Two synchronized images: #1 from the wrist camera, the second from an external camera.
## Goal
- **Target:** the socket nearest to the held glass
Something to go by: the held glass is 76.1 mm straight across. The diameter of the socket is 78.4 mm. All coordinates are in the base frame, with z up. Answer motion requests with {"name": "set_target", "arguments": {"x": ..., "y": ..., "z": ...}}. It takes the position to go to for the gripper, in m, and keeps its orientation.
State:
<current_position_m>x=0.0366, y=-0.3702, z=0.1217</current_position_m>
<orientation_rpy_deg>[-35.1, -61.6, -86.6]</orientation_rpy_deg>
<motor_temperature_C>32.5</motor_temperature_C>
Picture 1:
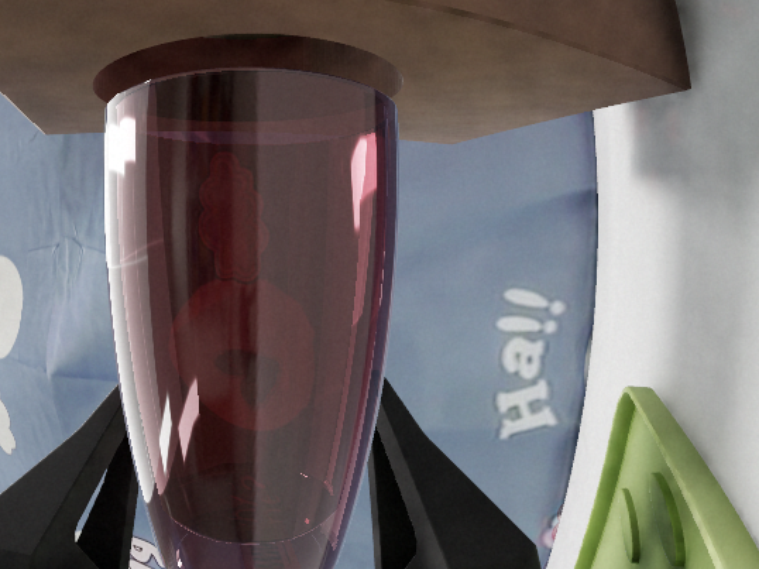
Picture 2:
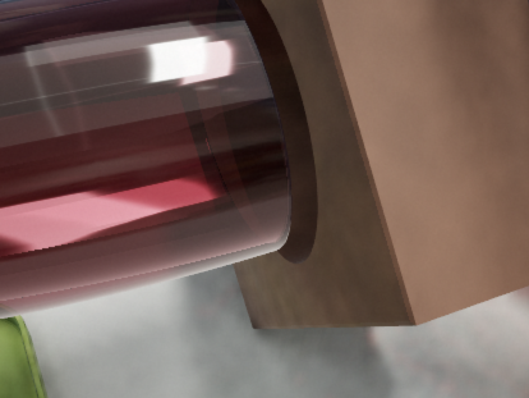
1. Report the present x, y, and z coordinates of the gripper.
x=0.0366, y=-0.3702, z=0.1217
